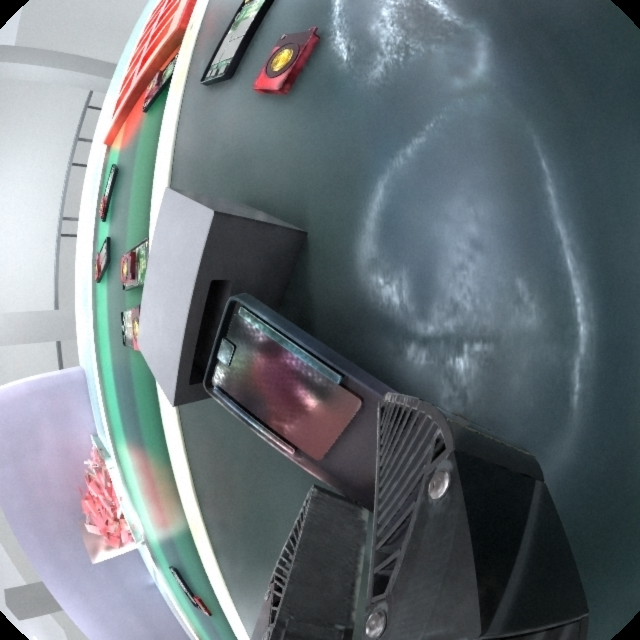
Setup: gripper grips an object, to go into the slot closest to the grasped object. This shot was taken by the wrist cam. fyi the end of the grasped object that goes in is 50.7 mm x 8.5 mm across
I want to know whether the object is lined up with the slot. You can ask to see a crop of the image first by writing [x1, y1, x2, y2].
[150, 200, 470, 520]
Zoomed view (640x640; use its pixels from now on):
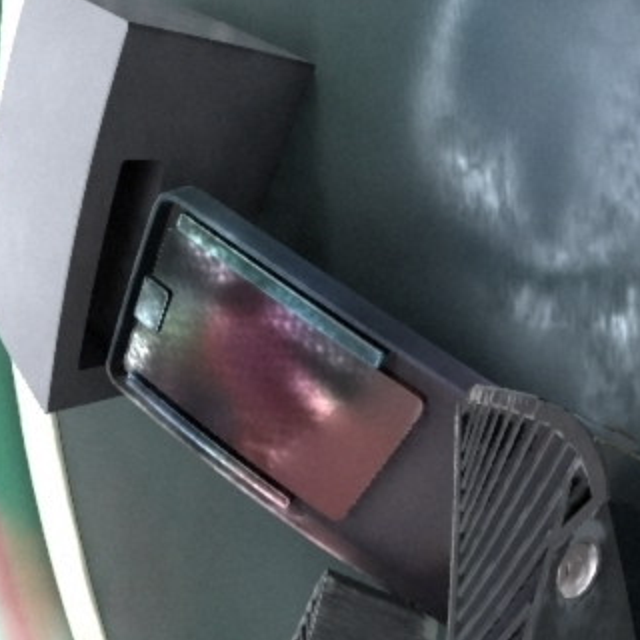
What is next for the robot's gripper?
Tilt the object's tail end 8° left and 15° to the near side, pivoting on its leading end. Shift the object 1.9 mm left. Then push it straight in.
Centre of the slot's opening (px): (116, 273)
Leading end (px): (138, 284)
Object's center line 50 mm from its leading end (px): (333, 431)
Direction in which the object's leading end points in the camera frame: [-0.81, -0.53, 0.24]
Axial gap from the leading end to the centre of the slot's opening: 6.8 mm
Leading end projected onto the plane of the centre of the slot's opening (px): (123, 266)
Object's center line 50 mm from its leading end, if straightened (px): (298, 447)
